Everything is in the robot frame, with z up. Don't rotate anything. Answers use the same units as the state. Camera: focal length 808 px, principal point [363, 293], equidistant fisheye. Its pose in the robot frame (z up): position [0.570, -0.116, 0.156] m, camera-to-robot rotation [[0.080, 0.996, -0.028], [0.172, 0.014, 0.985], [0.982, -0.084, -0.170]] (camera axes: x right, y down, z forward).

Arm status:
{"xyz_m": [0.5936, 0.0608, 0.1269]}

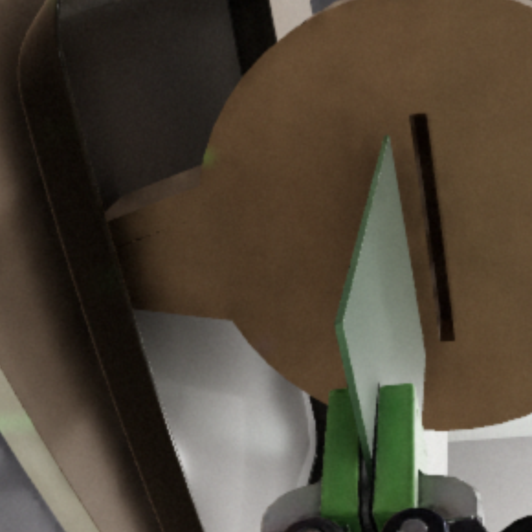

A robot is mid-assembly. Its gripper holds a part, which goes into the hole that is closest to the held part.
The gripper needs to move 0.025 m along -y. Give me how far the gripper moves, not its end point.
[0.0000, -0.0250, 0.0000]
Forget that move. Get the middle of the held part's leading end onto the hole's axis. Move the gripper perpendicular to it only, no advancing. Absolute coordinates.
[0.5929, 0.0604, 0.1356]
